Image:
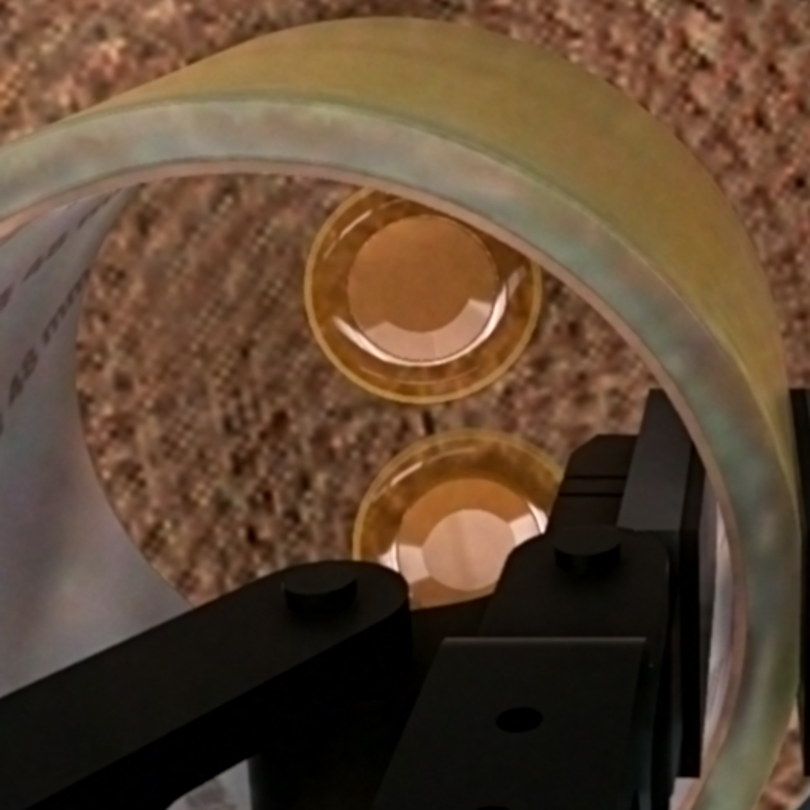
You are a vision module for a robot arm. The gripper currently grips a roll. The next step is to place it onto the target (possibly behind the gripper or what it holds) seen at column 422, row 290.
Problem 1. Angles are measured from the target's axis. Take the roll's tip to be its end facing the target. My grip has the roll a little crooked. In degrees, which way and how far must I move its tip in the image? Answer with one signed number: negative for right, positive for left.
7°

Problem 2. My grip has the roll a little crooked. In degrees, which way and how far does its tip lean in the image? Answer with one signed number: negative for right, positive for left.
-7°

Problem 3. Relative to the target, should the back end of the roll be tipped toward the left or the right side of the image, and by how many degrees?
Toward the right side, 7 degrees

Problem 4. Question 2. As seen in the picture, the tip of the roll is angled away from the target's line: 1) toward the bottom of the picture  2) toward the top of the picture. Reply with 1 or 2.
2

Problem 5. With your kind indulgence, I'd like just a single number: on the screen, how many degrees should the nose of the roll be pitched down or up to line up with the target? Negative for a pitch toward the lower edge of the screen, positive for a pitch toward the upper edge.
-12°

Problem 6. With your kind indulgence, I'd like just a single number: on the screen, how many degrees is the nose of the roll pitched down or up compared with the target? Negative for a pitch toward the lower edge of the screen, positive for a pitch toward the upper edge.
+12°

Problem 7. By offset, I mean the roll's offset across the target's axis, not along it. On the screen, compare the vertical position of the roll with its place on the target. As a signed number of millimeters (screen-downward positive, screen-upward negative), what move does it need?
-11.0 mm

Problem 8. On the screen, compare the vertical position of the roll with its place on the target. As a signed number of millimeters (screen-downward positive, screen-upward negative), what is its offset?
+11.0 mm
